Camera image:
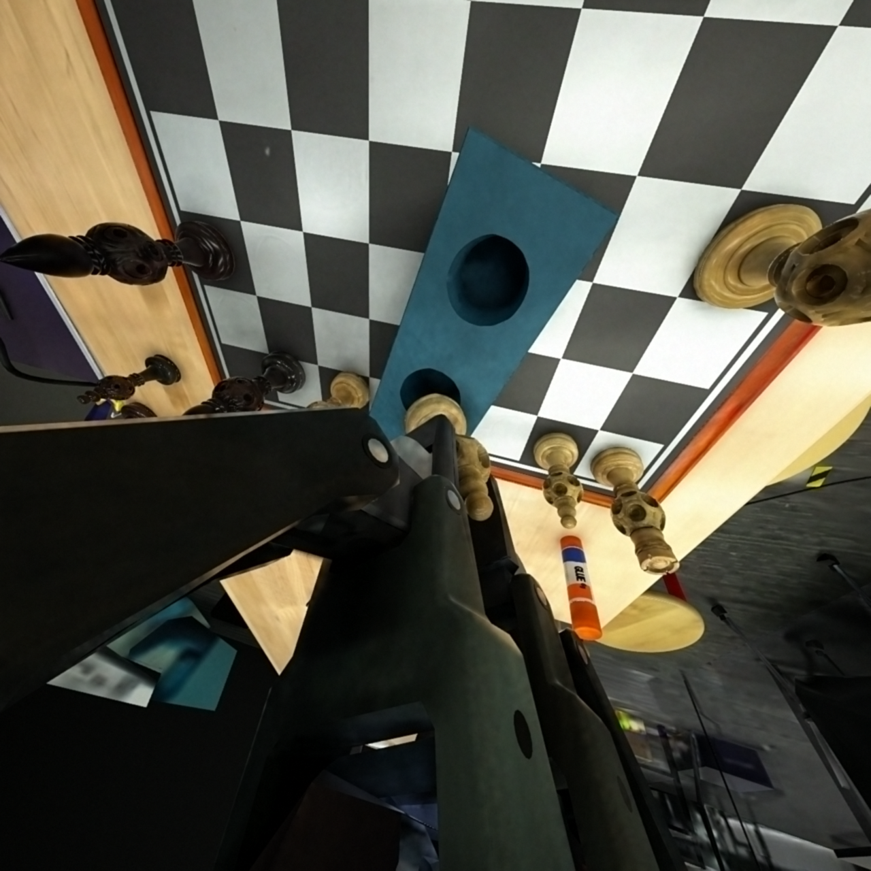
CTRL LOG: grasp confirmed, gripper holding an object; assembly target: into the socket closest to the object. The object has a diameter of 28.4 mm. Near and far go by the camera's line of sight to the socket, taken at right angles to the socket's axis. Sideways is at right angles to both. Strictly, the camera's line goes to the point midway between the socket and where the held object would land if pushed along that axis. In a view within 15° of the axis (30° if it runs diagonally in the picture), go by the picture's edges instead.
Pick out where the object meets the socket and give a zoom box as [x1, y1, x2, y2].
[260, 280, 570, 590]
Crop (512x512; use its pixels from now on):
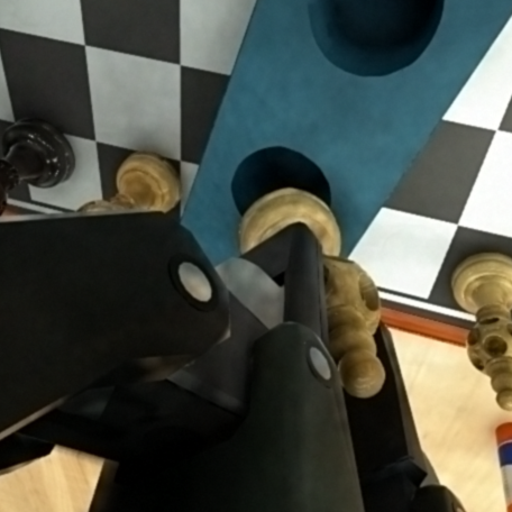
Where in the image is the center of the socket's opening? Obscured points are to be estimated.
(280, 195)
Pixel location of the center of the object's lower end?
(286, 236)
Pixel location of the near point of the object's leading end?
(304, 189)
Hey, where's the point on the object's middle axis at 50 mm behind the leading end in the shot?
(334, 325)
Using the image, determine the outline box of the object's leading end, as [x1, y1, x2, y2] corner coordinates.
[236, 187, 335, 281]
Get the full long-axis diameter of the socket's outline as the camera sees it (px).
102 px
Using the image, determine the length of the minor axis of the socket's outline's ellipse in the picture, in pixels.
88 px
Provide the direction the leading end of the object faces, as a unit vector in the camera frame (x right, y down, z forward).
[-0.18, -0.37, 0.91]
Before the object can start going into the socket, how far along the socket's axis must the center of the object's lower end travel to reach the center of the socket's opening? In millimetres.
7.6 mm
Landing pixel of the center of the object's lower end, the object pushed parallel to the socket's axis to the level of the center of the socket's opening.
(292, 223)
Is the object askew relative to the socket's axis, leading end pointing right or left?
left
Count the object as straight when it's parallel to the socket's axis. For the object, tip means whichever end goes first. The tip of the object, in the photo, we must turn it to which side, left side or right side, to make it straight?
right
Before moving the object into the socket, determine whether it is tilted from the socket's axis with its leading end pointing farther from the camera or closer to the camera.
farther
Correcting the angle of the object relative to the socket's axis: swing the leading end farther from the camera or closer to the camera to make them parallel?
closer
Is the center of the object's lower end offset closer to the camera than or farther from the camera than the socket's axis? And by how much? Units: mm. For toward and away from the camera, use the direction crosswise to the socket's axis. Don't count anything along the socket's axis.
farther, 6.5 mm
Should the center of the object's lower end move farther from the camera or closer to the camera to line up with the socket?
closer
